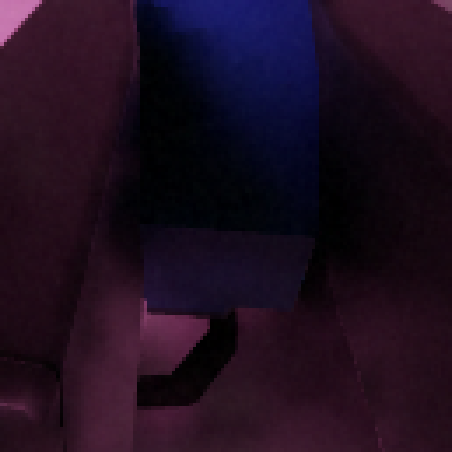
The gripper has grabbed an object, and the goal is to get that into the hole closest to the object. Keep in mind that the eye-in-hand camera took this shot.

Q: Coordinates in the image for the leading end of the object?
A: [202, 211]
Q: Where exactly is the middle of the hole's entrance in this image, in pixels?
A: [143, 257]
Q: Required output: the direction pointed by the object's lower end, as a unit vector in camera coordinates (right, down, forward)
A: [0.02, 0.51, 0.86]
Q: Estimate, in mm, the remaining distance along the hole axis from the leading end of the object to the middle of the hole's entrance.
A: Hard to tell when looking along the axis: roughly 0 to 10 mm. A look from the side would help.
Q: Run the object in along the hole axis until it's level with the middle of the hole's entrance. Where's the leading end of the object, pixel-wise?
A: [206, 223]
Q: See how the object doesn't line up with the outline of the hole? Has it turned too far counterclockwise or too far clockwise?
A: clockwise
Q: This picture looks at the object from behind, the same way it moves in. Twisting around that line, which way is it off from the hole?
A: Clockwise.
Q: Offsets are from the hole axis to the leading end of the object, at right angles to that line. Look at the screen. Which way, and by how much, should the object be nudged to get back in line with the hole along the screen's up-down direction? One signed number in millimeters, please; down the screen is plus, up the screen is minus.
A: +2.6 mm
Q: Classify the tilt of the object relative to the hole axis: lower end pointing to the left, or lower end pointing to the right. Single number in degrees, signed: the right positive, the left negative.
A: -7.0
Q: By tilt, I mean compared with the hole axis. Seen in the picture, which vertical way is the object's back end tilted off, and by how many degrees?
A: Up, 4.7°
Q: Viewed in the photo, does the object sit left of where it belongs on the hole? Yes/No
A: No
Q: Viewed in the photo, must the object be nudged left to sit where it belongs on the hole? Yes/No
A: Yes
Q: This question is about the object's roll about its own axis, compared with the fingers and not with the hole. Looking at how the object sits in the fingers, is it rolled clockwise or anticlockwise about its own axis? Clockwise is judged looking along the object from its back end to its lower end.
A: Clockwise
